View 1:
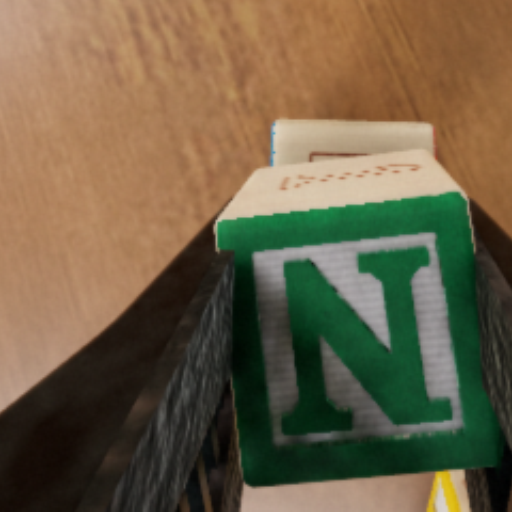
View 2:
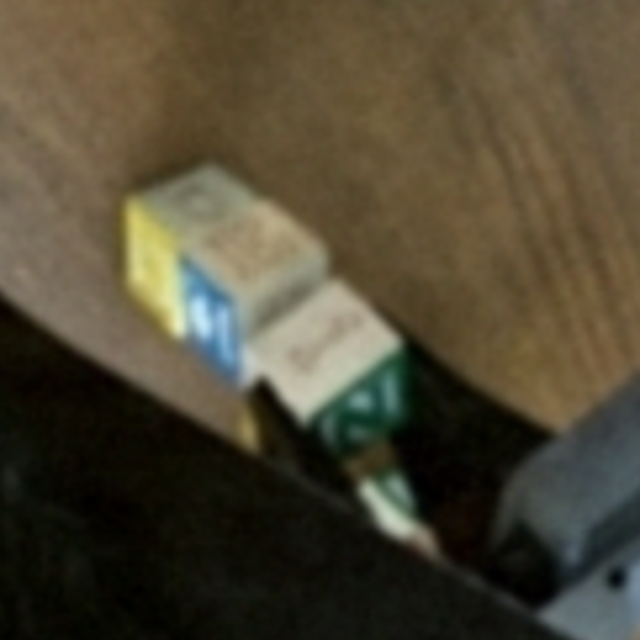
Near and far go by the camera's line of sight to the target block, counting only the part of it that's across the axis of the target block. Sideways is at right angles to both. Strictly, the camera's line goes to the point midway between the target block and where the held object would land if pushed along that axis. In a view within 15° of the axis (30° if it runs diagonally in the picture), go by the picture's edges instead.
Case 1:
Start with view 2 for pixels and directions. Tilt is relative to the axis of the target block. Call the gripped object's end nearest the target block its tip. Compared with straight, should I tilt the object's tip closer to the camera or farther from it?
Farther from the camera.
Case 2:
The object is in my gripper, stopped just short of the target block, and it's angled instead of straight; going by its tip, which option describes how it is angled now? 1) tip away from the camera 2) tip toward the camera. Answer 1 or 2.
2
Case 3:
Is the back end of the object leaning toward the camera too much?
No
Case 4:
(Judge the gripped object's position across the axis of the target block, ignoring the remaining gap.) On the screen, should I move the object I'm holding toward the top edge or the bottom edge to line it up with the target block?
top
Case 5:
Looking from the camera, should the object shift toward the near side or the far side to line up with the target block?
Near side
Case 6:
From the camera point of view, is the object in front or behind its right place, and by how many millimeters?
Behind, 5 mm
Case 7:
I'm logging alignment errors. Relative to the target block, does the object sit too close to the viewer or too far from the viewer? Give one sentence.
It sits too far from the viewer.
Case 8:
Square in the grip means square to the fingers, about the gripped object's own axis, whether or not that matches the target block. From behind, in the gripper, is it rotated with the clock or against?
against
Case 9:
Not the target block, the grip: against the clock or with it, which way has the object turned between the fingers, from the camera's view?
against
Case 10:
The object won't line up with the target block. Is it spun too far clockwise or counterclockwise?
It's spun 8.3° too far counterclockwise.
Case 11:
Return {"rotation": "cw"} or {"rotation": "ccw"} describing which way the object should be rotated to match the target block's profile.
{"rotation": "cw"}
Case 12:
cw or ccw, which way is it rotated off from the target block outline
ccw
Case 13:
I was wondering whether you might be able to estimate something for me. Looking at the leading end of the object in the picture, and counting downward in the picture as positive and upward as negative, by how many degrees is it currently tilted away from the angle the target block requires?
-3.4°
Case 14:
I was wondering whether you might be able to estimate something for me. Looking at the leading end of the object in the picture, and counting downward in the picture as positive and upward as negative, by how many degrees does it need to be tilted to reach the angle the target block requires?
+3.4°
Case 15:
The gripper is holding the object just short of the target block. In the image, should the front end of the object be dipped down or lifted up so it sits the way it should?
down
